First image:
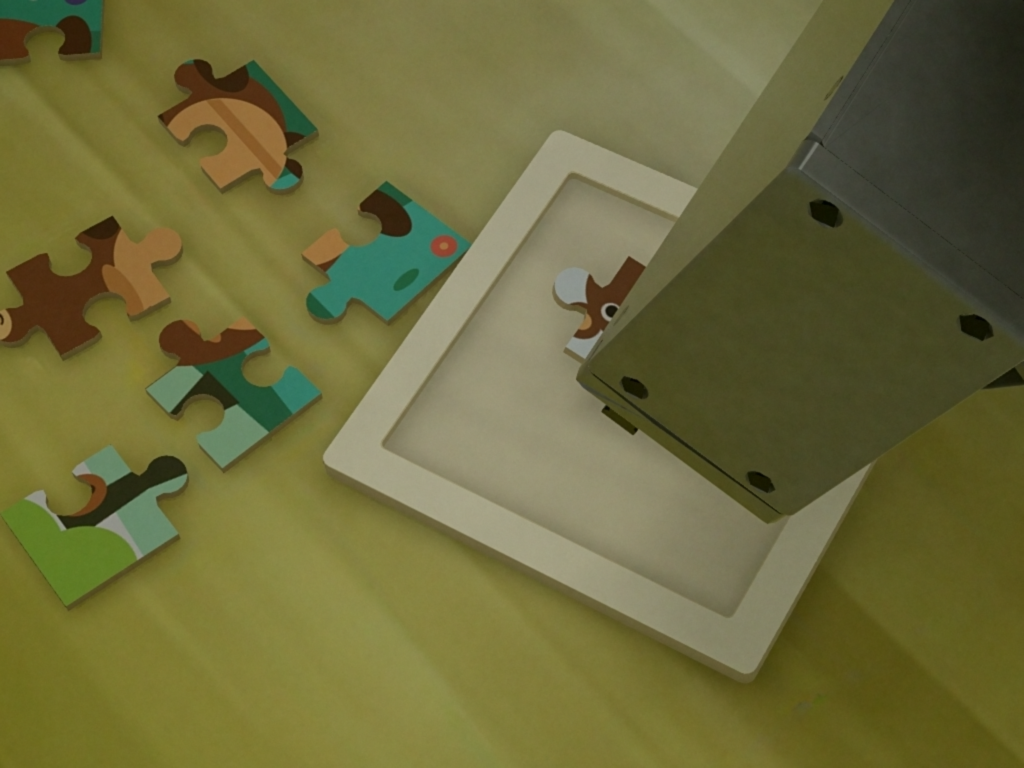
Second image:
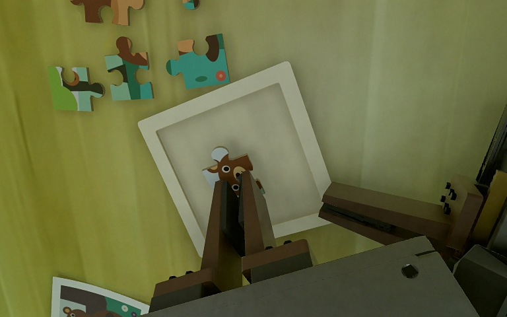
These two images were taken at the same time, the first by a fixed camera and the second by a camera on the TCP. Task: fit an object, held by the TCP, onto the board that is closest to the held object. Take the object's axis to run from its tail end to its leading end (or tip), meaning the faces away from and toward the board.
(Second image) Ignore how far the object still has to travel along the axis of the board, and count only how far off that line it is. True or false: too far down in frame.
True

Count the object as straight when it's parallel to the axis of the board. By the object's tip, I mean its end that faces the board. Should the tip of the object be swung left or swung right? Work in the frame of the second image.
It should be swung right.

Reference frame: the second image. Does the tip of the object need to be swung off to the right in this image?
Yes.

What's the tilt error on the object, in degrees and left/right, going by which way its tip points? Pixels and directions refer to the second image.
9° left

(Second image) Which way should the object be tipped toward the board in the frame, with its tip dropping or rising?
dropping

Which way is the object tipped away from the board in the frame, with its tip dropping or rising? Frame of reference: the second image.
rising

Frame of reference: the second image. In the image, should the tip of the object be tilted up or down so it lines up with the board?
down
